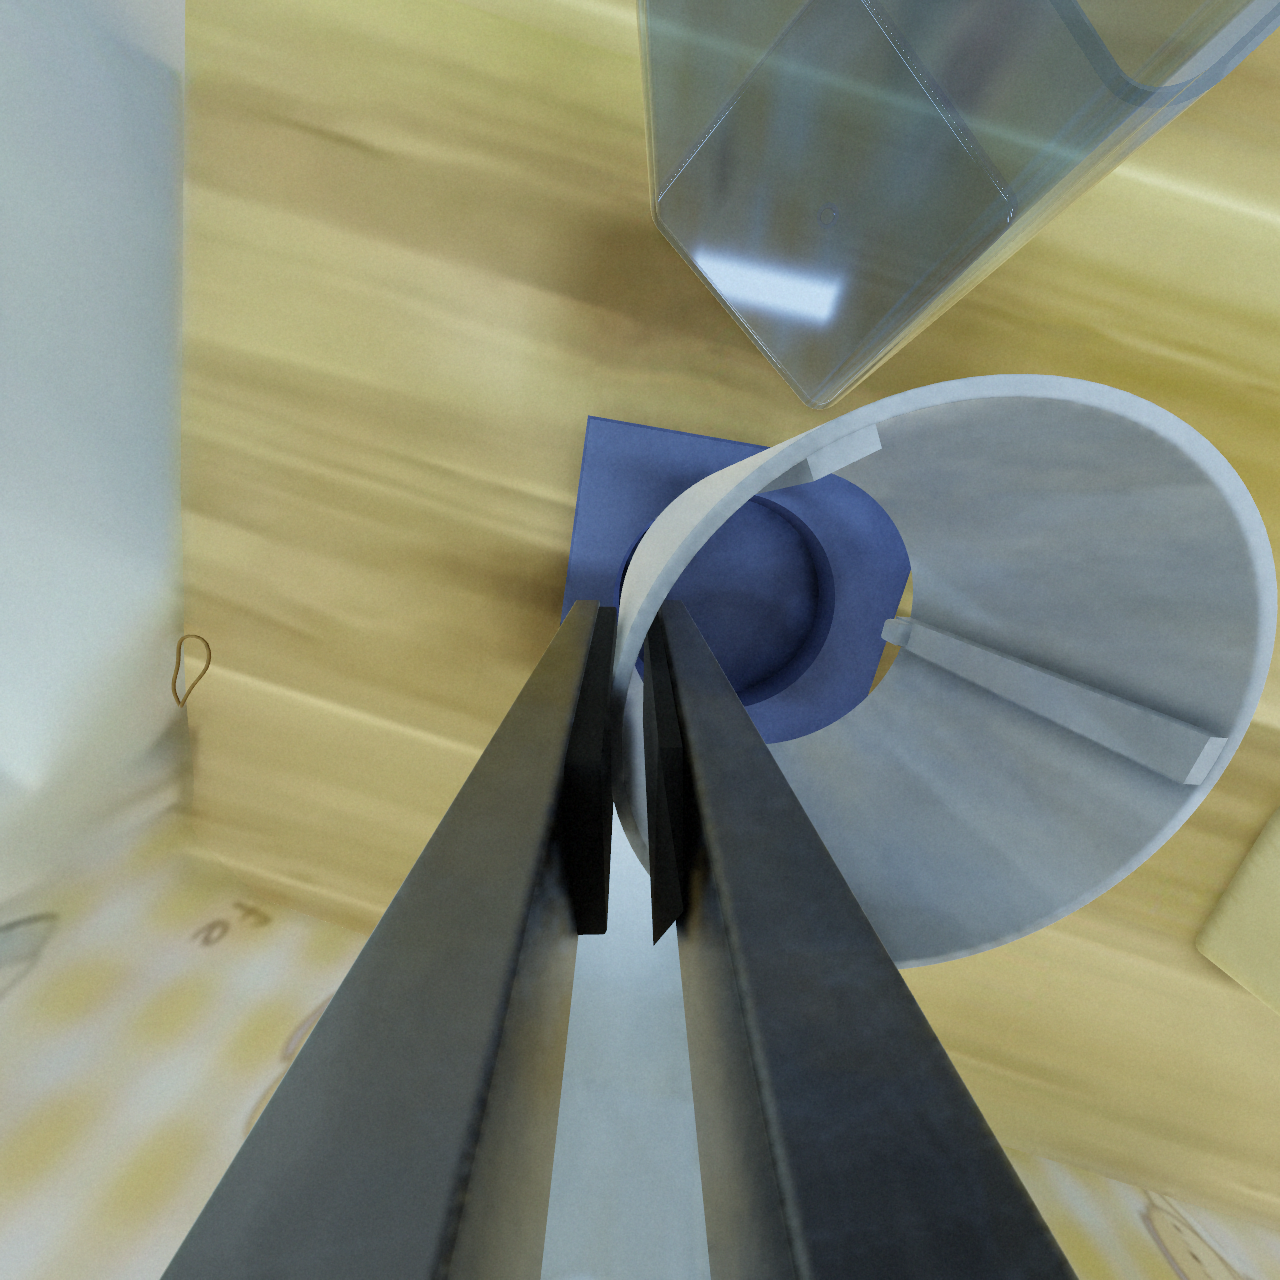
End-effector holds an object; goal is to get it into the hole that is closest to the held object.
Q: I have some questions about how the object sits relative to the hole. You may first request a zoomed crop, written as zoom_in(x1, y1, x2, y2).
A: zoom_in(480, 340, 1070, 930)
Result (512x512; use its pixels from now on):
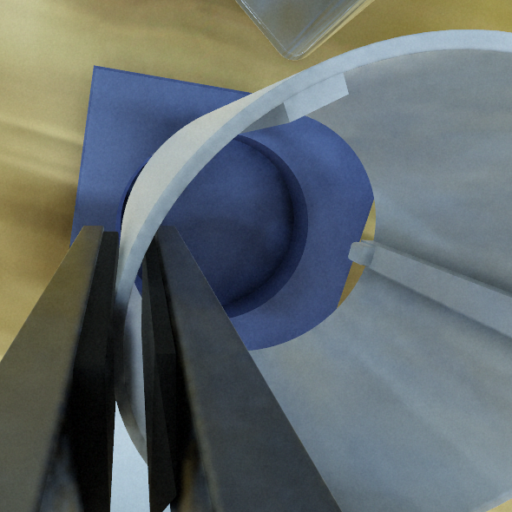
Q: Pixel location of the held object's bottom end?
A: [251, 243]
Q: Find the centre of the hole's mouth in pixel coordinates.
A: [209, 232]
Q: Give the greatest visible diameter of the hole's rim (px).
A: 194
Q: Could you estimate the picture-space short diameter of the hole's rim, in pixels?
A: 186
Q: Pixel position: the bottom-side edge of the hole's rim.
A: [205, 320]
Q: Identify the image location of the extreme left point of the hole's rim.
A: [115, 230]
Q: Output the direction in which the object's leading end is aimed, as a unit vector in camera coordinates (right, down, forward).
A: [-0.02, -0.31, 0.95]
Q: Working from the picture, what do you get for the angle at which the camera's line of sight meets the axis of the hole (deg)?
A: 11
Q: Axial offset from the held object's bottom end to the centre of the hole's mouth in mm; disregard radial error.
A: Unclear from nearly end-on: roughly 33 to 50 mm. A side view would settle it.
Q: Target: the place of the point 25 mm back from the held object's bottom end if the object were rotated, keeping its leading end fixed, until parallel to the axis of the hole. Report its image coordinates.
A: [274, 261]
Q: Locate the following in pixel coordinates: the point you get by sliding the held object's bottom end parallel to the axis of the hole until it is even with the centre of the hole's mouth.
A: [227, 224]
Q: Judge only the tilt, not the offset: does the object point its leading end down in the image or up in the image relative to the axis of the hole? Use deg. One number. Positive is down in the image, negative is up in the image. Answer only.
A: -4
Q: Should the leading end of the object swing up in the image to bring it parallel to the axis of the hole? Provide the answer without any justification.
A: No
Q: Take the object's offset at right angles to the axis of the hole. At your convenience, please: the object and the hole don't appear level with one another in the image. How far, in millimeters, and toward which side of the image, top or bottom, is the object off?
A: Toward the top, 3.5 mm
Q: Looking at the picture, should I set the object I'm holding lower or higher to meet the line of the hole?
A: lower
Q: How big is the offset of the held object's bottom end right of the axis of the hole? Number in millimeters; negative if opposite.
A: +7.6
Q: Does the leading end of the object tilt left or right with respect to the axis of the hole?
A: Left
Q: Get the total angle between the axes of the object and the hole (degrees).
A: 7
